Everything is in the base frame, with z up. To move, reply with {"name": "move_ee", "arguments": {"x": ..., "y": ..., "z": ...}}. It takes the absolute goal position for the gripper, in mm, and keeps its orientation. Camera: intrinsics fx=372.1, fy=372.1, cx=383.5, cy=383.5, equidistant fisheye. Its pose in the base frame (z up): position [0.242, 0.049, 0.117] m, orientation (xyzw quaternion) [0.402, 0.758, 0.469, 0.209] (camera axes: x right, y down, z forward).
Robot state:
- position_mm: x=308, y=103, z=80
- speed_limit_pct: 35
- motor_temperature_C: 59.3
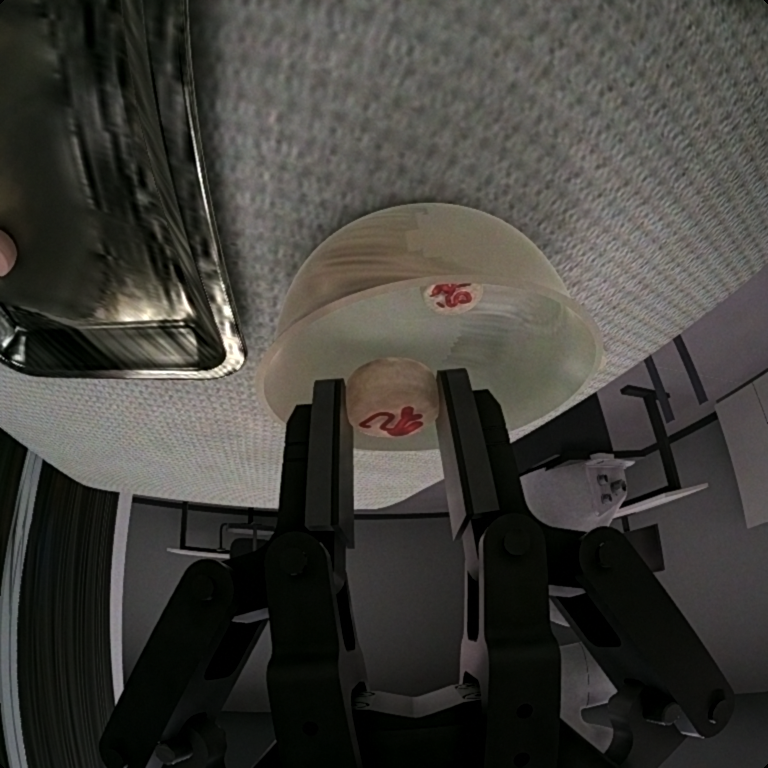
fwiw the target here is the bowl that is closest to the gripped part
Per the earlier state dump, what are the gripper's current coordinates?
x=308, y=103, z=80
